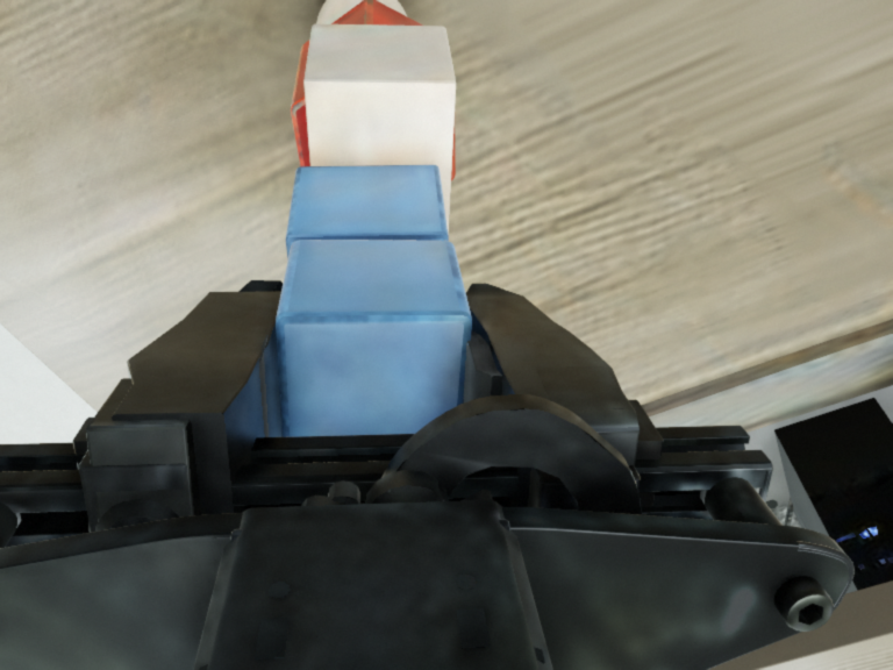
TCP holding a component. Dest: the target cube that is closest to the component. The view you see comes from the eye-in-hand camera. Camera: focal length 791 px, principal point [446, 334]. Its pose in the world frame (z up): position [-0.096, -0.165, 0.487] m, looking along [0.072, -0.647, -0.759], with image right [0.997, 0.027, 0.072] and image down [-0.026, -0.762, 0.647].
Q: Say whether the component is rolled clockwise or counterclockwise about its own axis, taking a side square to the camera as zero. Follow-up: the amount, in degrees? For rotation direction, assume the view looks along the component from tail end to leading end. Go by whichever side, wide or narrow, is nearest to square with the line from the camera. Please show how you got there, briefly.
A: Across its leading end, its midline runs from [293, 312] to [449, 314]
Square to the camera, that would run from [294, 314] to [450, 312]
So it's rolled about 1° clockwise
Answer: 1° clockwise
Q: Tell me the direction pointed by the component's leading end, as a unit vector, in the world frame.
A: [-0.01, -0.18, -0.98]
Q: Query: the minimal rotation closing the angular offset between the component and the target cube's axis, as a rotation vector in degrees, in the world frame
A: [11, -1, 0]
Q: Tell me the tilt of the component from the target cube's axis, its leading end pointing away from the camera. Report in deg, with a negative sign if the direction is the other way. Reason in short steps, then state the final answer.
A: Leading end at [372, 313]
20 mm back along its center line: [373, 370]
If it were straight, that would be at [372, 388]
The difference has a component of 16.1 px toward the camera
At about 4.37 px/mm, that's 16.1 / 4.37 = 3.7 mm
Its tail end leans asin(3.7 / 20) = 11° that way, so its leading end points away from the camera
Answer: 11
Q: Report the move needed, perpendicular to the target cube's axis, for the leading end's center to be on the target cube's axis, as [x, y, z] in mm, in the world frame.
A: [-0.6, -0.9, 0.0]
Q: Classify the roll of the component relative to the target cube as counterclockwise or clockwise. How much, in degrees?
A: 3° clockwise
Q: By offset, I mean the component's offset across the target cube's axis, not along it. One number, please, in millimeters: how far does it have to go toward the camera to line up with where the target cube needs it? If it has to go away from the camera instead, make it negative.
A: -0.9 mm
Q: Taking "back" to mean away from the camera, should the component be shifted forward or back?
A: back
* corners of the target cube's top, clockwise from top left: [282, 236], [449, 233], [445, 357], [298, 361]
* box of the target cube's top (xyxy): [282, 233, 449, 361]
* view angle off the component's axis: 28°
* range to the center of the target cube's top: 15.3 cm
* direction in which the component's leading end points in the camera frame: [-0.09, -0.50, 0.86]
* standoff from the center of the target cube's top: 4.8 mm
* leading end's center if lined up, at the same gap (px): [369, 317]
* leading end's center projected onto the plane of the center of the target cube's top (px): [372, 297]
